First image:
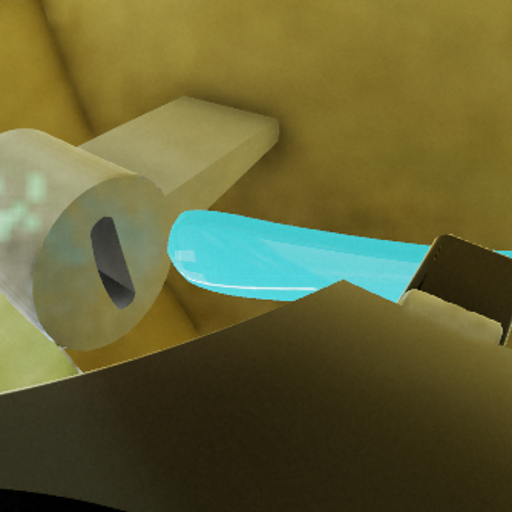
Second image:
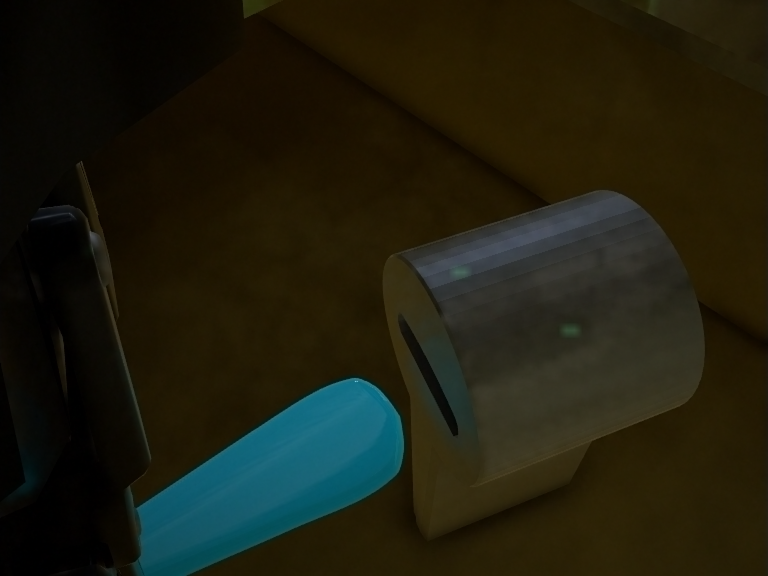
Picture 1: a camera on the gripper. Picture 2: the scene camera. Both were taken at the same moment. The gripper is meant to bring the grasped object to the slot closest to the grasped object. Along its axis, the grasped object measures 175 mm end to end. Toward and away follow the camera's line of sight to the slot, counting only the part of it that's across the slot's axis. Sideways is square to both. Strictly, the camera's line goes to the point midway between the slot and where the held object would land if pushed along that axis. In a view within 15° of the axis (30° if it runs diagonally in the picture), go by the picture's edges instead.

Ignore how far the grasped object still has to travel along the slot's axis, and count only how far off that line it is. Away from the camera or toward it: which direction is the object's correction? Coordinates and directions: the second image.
Toward the camera.

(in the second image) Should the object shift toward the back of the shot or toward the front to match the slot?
Toward the front

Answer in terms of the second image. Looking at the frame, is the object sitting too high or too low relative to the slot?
Too low

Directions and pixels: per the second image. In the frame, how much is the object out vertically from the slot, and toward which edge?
6 mm, toward the bottom edge

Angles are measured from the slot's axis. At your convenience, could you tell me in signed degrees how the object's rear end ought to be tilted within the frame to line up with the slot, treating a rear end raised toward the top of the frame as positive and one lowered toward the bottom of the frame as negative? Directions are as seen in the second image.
+8.5°

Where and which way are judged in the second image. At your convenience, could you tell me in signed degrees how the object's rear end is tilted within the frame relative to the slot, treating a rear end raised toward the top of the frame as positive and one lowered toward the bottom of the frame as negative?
-8.5°

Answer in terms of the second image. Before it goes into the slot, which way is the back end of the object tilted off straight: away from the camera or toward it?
The back end is tilted 16.1° away from the camera.

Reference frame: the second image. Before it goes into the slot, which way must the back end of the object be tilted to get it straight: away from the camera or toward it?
The back end must be tilted 16.1° toward the camera.

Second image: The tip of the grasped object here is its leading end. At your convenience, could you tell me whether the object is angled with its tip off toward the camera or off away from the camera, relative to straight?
Toward
